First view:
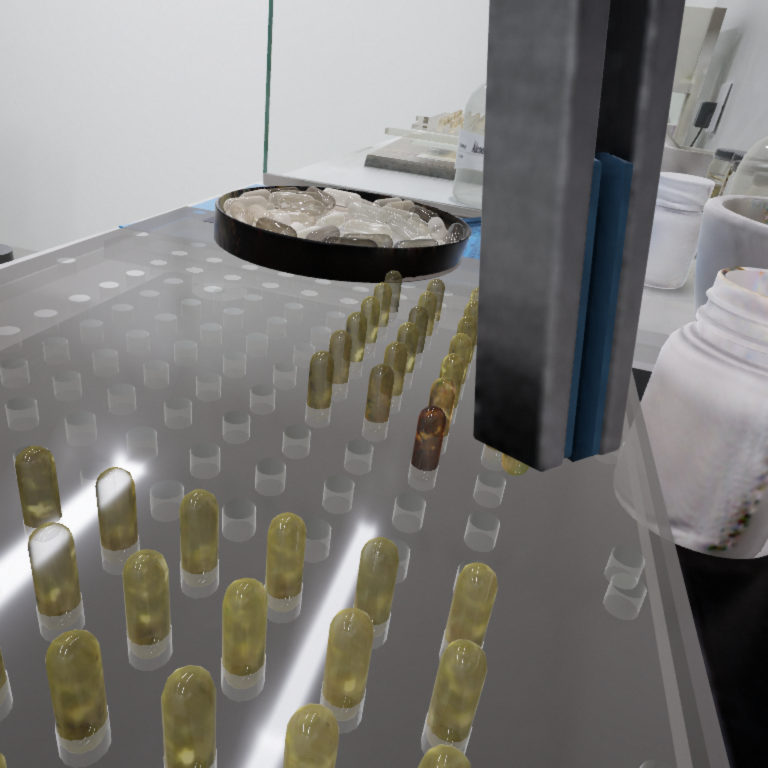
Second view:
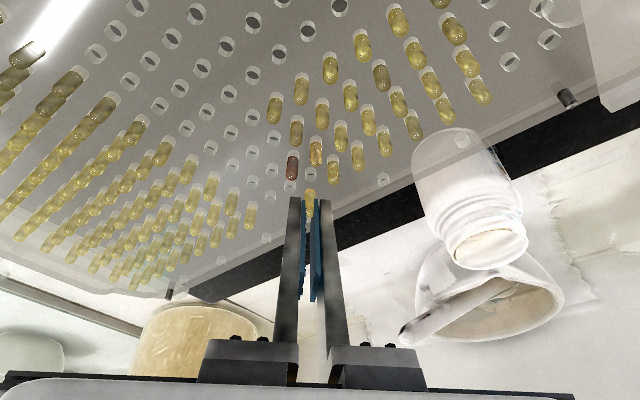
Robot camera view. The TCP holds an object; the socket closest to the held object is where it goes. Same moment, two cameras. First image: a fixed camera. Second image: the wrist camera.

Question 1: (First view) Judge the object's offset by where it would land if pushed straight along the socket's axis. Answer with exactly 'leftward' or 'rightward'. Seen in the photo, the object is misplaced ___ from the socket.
rightward
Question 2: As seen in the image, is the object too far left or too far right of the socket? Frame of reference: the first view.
Too far right
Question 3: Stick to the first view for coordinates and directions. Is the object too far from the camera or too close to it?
Too close to the camera, by 3.0 mm.
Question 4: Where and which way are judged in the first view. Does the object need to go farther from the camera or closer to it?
Farther from the camera, by 3.0 mm.
